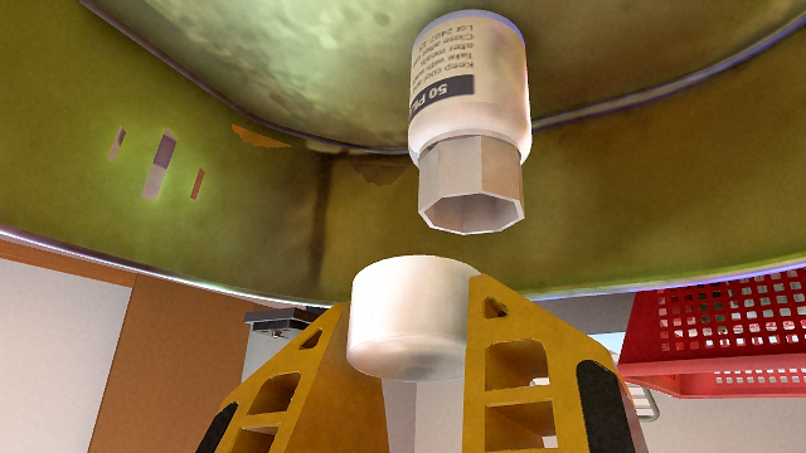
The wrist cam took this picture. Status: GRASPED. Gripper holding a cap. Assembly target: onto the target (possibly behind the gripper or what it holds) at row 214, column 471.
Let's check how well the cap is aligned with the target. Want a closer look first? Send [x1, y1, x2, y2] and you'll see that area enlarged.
[220, 70, 540, 390]
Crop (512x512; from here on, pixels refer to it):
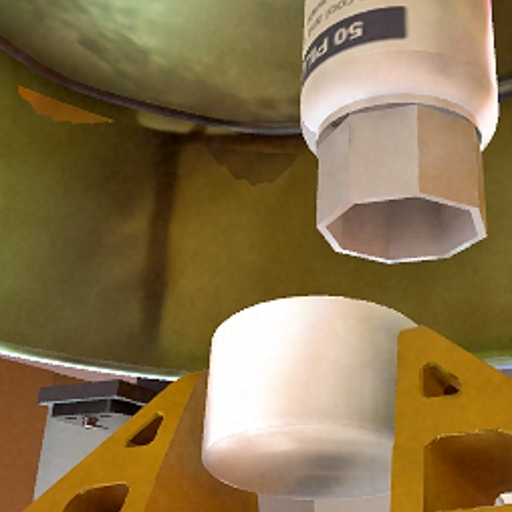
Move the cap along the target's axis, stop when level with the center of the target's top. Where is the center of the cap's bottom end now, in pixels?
(323, 228)
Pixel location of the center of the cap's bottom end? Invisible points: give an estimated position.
(319, 348)
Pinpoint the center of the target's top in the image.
(402, 231)
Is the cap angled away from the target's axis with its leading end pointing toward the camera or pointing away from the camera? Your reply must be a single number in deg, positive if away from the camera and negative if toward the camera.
10
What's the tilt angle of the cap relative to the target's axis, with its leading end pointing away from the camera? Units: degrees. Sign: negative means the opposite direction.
10
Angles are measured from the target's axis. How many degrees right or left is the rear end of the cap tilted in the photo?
2° right.
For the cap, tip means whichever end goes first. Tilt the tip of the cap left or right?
Right
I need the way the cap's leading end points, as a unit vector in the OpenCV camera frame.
[0.02, -0.83, 0.55]
